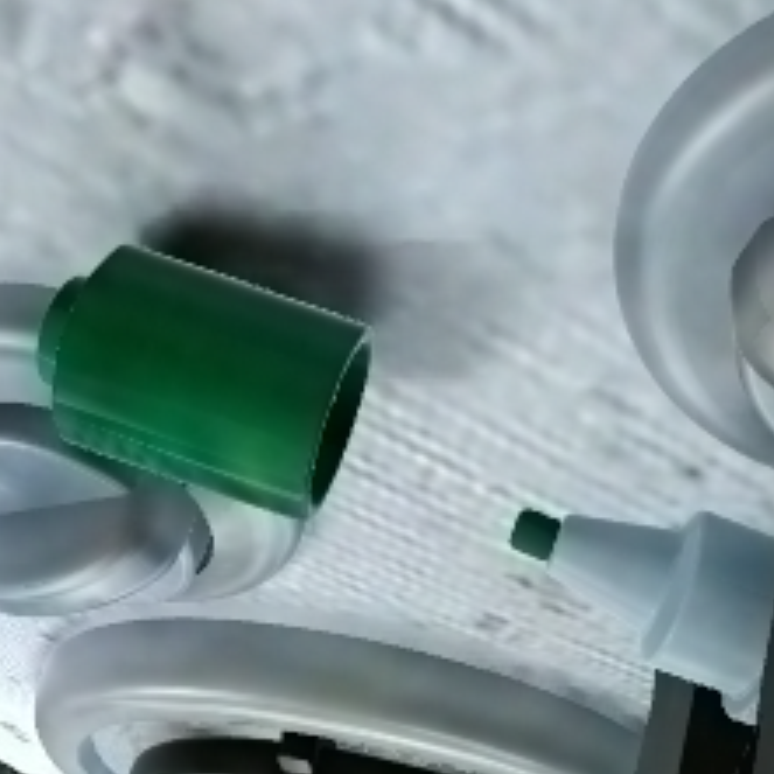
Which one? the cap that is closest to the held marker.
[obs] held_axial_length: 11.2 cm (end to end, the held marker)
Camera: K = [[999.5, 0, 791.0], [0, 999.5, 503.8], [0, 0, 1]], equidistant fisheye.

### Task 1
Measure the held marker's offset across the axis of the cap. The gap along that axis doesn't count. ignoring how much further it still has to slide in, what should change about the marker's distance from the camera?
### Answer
make it farther
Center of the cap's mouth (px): (340, 424)
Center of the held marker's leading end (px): (514, 526)
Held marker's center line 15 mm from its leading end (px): (686, 591)
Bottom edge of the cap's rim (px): (314, 506)
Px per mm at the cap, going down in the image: 12.2
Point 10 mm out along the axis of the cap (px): (452, 461)
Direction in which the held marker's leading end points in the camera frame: [-0.90, -0.36, -0.25]
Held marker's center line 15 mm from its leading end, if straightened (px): (688, 581)
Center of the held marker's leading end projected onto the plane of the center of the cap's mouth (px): (321, 463)
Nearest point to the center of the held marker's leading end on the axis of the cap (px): (525, 485)
